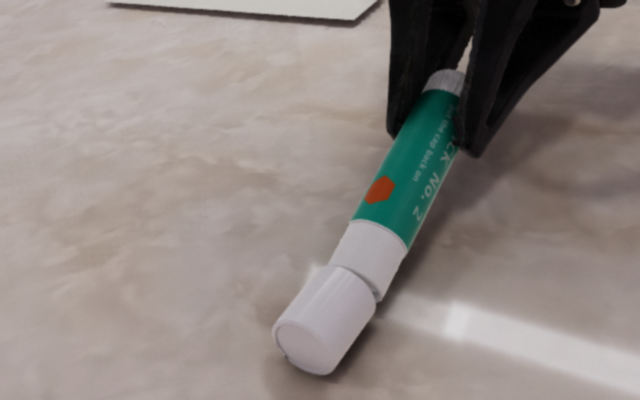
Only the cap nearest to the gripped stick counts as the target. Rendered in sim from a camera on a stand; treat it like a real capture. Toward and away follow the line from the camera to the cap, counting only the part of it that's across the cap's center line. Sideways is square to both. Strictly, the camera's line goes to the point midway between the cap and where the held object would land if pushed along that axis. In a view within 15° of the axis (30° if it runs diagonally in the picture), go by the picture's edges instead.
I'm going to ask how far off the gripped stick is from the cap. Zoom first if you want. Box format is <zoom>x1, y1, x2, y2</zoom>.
<zoom>240, 100, 500, 360</zoom>
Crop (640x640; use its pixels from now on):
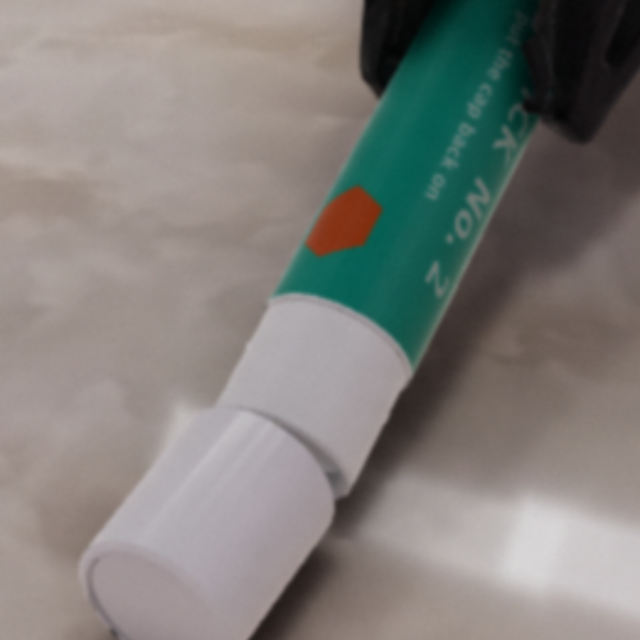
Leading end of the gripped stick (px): (277, 456)
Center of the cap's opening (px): (257, 475)
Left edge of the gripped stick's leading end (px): (209, 417)
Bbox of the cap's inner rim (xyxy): [186, 410, 330, 537]
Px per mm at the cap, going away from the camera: 5.2
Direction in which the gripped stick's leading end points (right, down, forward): [-0.45, 0.76, -0.47]
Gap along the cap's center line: 3.7 mm
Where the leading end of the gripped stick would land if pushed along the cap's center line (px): (261, 478)
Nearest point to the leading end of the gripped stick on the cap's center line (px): (273, 454)
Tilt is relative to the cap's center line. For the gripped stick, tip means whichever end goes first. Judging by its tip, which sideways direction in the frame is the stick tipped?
Right
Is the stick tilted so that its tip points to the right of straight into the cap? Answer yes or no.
yes
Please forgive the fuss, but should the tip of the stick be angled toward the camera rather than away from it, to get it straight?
Yes
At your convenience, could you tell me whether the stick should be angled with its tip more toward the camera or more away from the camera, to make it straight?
Toward
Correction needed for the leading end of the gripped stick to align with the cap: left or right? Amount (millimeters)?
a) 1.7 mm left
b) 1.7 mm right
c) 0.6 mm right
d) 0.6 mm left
d
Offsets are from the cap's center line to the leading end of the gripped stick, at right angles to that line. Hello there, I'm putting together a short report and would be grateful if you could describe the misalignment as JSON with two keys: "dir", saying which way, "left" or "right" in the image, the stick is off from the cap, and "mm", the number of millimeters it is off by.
{"dir": "right", "mm": 0.6}
